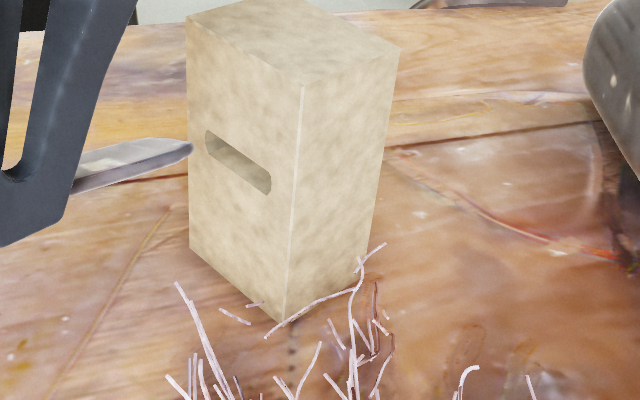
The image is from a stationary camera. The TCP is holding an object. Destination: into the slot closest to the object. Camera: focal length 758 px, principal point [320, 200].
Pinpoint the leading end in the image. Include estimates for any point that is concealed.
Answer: [179, 144]
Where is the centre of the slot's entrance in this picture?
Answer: [236, 162]
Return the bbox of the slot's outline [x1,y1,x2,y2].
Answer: [205, 129, 271, 195]
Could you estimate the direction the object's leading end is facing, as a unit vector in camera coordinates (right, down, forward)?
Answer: [0.70, -0.28, 0.66]
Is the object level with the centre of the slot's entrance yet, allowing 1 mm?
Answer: No
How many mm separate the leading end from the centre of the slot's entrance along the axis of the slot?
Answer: 18.7 mm
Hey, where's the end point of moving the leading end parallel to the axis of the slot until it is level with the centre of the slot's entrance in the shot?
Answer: [237, 121]
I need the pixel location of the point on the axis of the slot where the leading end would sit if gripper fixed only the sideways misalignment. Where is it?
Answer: [181, 186]
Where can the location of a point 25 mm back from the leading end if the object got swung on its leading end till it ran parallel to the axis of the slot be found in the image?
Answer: [89, 180]
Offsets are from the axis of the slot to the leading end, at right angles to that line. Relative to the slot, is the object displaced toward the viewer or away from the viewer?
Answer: Toward the viewer
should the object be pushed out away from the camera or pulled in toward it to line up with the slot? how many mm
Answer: pushed out away from the camera, 8.1 mm
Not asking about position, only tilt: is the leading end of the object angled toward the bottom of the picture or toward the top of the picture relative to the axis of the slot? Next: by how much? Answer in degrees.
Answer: Down, 4.8°
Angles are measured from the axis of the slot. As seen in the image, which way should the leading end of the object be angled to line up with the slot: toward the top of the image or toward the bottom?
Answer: top
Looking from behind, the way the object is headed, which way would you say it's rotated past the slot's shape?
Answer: Counterclockwise.
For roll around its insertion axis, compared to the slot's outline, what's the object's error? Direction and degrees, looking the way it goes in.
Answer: Counterclockwise 21.1°
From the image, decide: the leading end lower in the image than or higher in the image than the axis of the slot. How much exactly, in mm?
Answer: Higher, 10.0 mm
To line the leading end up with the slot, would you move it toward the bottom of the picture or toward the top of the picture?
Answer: Down
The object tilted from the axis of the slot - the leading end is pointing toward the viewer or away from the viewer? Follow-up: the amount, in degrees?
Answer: Away, 4.0°
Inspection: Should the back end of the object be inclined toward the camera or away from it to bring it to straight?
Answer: The back end should be inclined 4.0° away from the camera.
